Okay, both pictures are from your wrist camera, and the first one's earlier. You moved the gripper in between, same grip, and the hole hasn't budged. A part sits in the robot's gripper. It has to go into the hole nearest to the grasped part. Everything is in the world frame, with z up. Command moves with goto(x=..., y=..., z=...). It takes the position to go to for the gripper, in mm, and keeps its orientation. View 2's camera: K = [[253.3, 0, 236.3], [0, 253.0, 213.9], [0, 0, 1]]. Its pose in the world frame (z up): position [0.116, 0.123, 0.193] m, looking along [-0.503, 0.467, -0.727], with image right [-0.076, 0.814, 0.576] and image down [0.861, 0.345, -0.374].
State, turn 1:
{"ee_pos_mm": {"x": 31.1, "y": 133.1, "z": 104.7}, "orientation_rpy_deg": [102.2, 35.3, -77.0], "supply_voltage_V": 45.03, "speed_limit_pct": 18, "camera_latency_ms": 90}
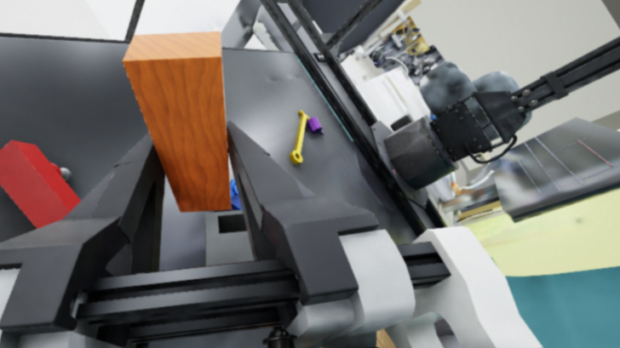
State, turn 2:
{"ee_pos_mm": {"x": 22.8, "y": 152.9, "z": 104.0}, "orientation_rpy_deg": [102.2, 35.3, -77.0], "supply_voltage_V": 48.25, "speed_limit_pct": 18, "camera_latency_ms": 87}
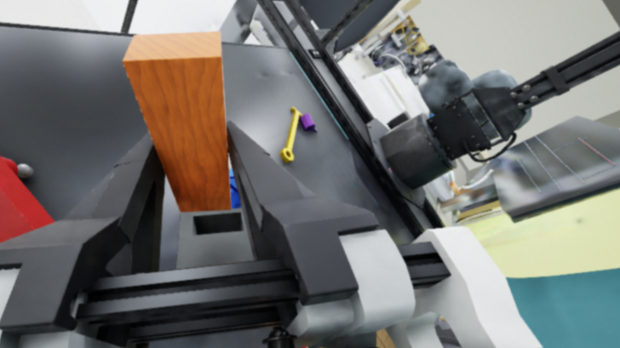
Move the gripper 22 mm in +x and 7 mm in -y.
goto(x=44.8, y=145.9, z=104.0)

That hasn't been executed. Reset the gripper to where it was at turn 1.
goto(x=31.1, y=133.1, z=104.7)

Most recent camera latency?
87 ms
